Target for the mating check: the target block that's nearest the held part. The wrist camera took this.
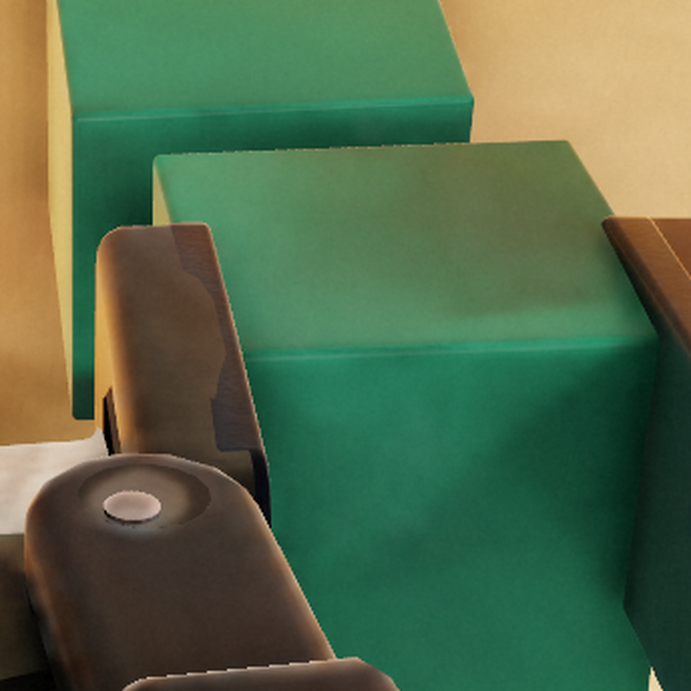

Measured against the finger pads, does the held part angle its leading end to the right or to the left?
left

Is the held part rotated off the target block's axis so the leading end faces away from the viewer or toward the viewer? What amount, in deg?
away, 9.5°

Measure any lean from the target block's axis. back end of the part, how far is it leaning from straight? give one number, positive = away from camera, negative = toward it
-9.5°

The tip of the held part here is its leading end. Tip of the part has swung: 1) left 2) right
1

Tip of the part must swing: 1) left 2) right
2

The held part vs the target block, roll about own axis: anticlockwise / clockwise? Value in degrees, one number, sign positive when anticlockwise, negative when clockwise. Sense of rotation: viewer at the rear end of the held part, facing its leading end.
-0.9

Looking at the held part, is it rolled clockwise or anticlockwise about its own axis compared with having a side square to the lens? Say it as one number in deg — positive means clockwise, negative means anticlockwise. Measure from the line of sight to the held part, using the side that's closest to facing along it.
+20.8

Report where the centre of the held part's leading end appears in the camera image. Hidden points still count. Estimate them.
[351, 328]

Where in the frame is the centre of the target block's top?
[265, 269]

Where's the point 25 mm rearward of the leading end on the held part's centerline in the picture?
[422, 515]

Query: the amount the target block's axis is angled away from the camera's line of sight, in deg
38.1°

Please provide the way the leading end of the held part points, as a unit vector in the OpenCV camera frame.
[-0.03, -0.47, 0.88]

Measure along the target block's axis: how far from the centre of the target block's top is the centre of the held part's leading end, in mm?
9.3 mm

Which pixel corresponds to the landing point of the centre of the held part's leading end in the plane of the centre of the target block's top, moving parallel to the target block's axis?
[331, 251]
